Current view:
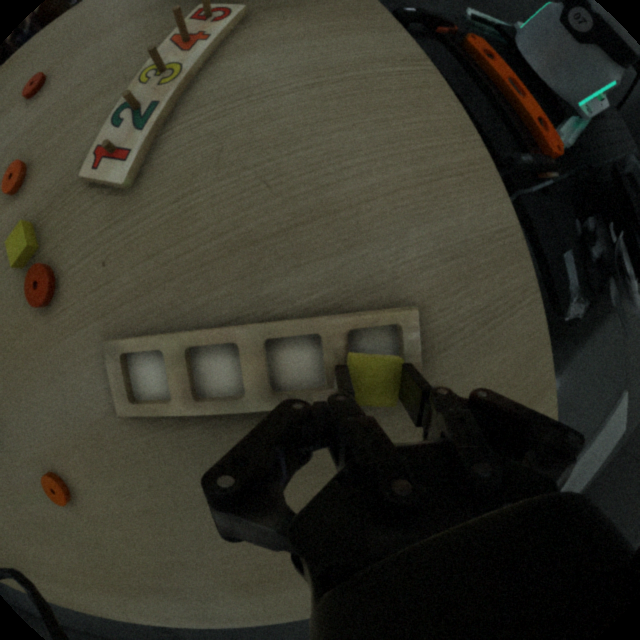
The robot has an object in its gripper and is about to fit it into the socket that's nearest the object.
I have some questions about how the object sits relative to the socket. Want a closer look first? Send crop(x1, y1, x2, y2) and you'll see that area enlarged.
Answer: crop(280, 300, 450, 470)
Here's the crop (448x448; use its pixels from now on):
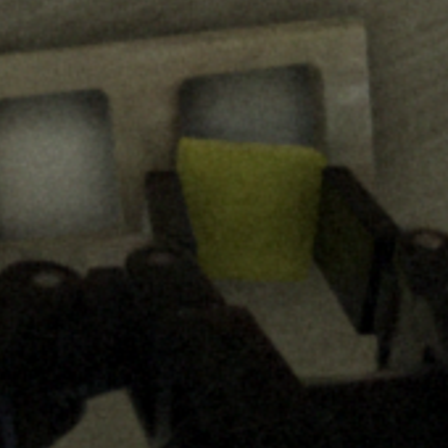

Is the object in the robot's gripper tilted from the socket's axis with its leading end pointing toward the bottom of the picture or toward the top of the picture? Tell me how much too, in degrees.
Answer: Up, 3°

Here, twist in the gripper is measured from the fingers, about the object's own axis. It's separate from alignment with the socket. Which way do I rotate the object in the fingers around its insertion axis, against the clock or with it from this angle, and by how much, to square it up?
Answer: Against the clock, 6°

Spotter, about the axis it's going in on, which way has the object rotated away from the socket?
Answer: Clockwise

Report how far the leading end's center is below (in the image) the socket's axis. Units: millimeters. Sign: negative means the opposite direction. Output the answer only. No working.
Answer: +12.5

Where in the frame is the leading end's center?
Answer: (239, 204)

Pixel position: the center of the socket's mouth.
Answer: (257, 145)

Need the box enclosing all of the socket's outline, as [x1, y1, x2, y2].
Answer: [175, 60, 331, 230]

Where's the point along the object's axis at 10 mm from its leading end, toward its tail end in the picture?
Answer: (248, 217)

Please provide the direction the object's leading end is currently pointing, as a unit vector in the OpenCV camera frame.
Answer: [-0.04, -0.10, 0.99]

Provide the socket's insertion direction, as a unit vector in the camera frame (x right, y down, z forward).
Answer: [-0.08, -0.06, 0.99]

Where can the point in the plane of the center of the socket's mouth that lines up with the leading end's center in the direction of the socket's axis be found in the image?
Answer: (233, 198)
